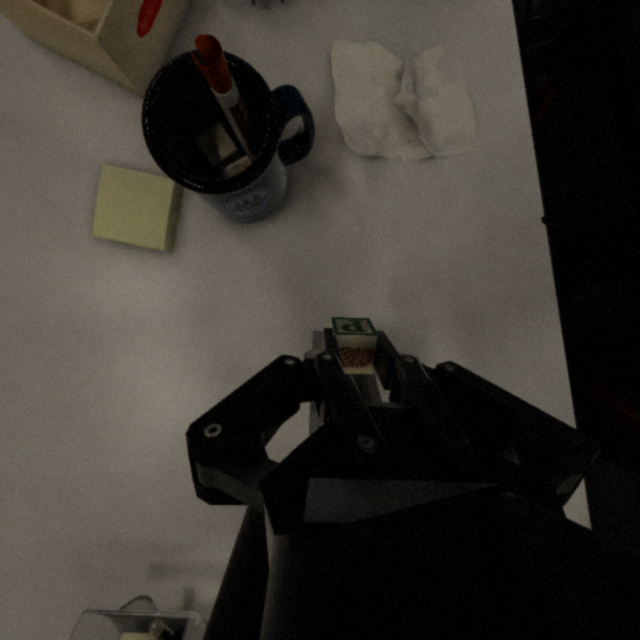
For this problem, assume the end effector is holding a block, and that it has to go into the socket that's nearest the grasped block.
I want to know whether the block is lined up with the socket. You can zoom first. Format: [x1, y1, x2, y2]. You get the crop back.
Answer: [280, 290, 420, 430]
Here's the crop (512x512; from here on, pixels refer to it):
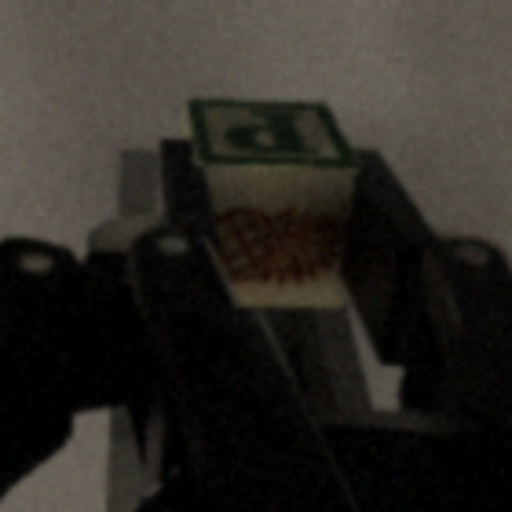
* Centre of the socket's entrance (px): (244, 345)
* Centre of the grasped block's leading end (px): (252, 265)
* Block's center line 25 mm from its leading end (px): (265, 151)
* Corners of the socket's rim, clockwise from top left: (162, 288), (311, 293), (338, 411), (165, 406)
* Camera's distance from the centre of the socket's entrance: 20.1 cm
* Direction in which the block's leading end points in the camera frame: [-0.05, 0.92, 0.39]
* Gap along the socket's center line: 20.9 mm
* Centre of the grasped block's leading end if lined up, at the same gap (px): (254, 268)

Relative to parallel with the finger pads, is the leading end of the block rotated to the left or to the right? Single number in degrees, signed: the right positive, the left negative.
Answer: 1

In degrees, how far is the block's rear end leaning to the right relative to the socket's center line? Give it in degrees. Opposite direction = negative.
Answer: -1

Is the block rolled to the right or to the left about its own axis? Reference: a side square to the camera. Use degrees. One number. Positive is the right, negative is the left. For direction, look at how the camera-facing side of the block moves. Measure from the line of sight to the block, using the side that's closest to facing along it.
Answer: 11

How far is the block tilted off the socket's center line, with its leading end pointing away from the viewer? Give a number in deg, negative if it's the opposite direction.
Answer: -8

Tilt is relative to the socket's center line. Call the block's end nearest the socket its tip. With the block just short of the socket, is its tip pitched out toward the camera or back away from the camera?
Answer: Out toward the camera

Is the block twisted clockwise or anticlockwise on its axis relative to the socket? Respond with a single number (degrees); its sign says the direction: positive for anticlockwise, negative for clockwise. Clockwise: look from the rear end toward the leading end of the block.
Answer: 1

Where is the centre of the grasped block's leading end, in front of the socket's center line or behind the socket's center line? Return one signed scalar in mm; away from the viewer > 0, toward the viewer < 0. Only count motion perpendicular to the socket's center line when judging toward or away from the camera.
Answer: 0.8
